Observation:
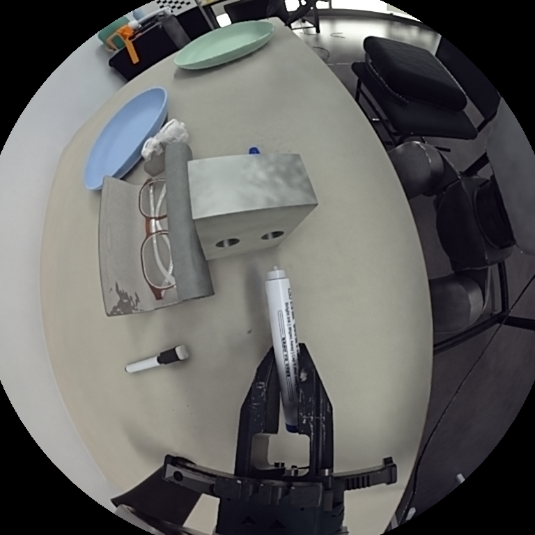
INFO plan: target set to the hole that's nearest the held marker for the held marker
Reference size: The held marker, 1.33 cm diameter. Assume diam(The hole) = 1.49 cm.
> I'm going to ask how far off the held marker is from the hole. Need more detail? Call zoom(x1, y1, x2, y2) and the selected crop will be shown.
zoom(170, 160, 370, 360)
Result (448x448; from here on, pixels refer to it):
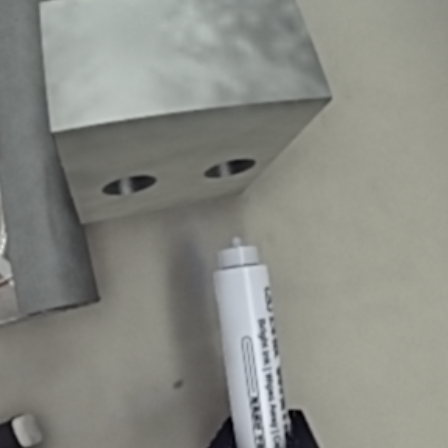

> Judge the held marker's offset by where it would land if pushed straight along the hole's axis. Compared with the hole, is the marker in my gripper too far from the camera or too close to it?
It's too close to the camera.

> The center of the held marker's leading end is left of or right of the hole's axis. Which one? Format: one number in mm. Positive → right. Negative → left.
-3.0
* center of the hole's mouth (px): [229, 168]
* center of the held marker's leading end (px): [235, 237]
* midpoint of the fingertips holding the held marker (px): [265, 415]
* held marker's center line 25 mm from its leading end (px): [249, 336]
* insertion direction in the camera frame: [-0.23, -0.96, 0.13]
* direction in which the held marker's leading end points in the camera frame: [-0.13, -0.98, 0.15]
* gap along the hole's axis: 19.8 mm
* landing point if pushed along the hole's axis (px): [217, 164]
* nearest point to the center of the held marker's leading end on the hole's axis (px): [247, 238]
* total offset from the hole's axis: 7.8 mm
